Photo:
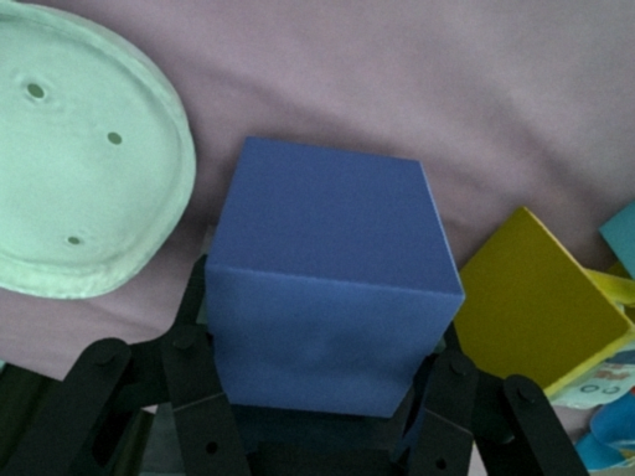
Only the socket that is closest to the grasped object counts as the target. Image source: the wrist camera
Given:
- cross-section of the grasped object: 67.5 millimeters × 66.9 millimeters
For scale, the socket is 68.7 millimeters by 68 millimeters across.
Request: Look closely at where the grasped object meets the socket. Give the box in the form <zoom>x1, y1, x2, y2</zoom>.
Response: <zoom>200, 106, 570, 476</zoom>
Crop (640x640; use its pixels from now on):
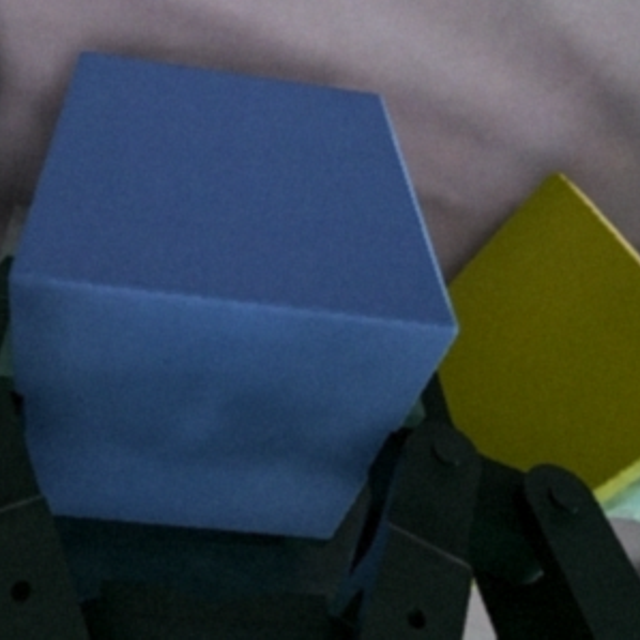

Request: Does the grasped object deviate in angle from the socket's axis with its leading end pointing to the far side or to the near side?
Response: near side

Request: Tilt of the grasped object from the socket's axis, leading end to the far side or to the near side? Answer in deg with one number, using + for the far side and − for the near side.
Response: -3

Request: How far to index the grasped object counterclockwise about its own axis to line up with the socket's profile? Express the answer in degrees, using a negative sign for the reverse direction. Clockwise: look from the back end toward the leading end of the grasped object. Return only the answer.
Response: 2

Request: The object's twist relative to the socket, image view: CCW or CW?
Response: CW

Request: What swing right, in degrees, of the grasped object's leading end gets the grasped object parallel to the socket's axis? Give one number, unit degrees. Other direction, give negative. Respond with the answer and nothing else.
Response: 1
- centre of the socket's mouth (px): (179, 401)
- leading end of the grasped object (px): (184, 392)
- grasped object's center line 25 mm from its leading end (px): (199, 328)
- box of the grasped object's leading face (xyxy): [19, 278, 331, 541]
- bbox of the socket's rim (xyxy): [18, 286, 327, 548]
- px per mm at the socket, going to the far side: 3.5
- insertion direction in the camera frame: [-0.13, 0.70, 0.70]
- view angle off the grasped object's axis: 35°
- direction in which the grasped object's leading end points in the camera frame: [-0.15, 0.74, 0.66]
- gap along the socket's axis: 5 mm
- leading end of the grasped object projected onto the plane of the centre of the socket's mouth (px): (182, 403)
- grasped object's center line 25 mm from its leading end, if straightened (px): (197, 333)
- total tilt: 4°
